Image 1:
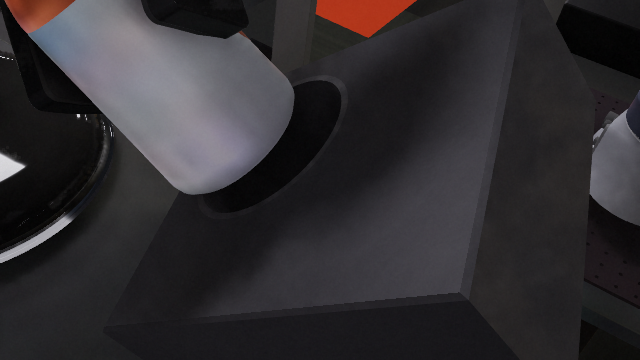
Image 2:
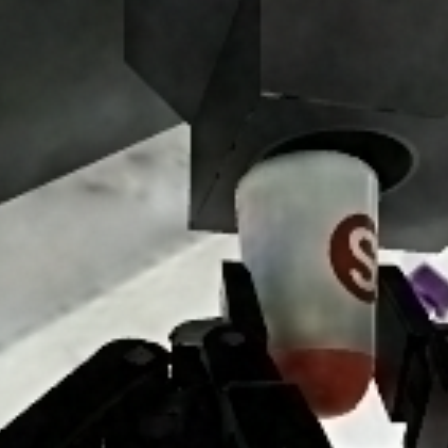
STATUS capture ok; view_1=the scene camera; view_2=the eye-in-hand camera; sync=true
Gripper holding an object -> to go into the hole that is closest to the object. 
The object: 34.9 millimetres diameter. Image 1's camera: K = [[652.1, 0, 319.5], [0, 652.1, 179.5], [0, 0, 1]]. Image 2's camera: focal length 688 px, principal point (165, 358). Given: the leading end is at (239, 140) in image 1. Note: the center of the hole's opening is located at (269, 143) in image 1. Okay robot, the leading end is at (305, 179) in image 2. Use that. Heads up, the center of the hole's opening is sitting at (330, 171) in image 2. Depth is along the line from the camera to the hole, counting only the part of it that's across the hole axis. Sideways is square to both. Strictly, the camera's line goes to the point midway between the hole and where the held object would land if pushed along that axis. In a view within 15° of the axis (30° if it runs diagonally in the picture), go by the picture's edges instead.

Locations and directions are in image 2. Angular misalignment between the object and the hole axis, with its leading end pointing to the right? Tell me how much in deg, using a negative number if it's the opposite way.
-1
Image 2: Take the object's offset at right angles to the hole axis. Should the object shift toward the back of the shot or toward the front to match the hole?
Toward the back
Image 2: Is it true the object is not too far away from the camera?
Yes
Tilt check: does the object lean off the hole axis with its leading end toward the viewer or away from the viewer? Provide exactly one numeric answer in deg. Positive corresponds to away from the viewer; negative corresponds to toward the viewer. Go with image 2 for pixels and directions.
-1
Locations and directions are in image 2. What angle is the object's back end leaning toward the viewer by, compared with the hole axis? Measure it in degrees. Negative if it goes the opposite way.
-1
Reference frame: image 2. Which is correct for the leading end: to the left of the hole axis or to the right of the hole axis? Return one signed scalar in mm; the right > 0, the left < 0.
-6.4
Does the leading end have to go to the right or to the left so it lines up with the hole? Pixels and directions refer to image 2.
right
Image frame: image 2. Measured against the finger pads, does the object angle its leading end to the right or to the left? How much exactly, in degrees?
0°
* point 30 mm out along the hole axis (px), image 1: (175, 43)
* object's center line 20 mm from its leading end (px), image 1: (178, 78)
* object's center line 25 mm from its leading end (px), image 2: (308, 275)
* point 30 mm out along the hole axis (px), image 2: (333, 285)
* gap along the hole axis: 3.1 mm
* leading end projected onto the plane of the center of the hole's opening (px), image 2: (305, 168)
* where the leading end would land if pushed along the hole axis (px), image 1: (247, 149)
